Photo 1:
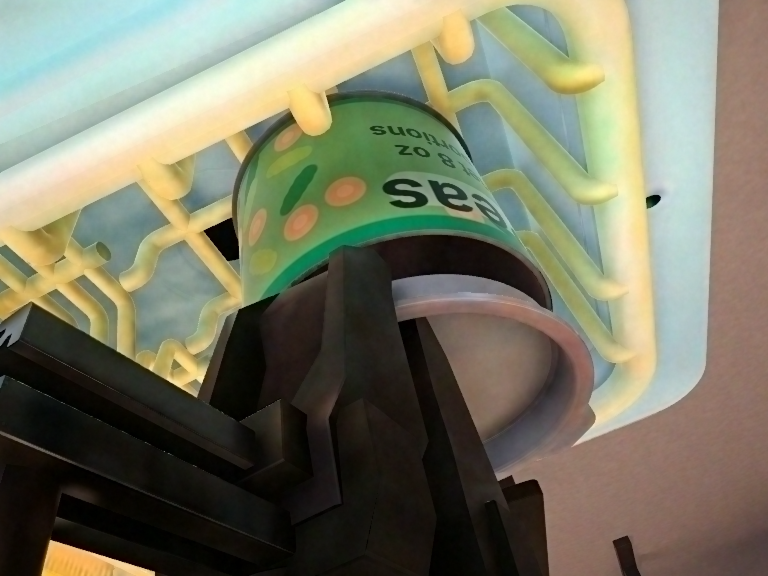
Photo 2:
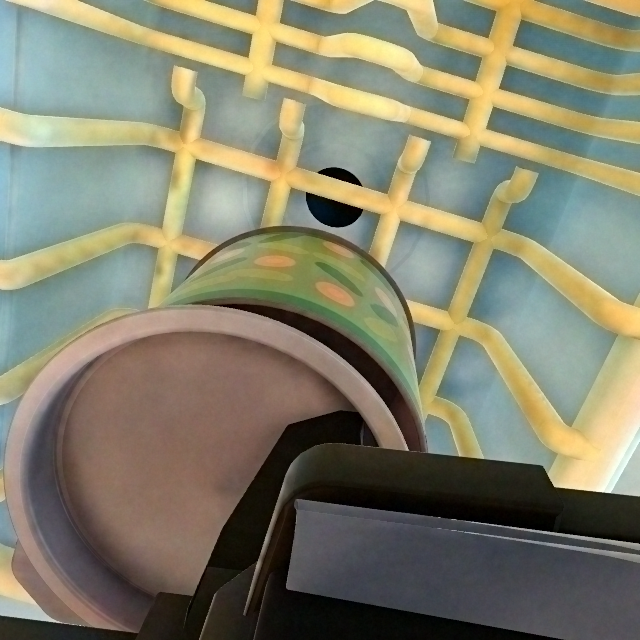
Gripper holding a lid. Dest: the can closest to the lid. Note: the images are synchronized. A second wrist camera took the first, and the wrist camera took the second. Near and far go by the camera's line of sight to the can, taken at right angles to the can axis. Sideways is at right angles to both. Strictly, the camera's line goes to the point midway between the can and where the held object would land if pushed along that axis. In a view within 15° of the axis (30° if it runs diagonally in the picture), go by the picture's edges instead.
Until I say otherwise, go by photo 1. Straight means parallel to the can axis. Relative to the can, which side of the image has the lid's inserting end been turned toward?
Right
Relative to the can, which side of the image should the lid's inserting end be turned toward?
Left
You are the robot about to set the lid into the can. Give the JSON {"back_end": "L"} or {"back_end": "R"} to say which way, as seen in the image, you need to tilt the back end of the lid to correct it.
{"back_end": "R"}
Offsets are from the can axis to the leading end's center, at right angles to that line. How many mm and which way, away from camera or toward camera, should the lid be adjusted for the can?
4.2 mm toward the camera.
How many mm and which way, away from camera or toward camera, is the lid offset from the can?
4.2 mm away from the camera.
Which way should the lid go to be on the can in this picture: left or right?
left
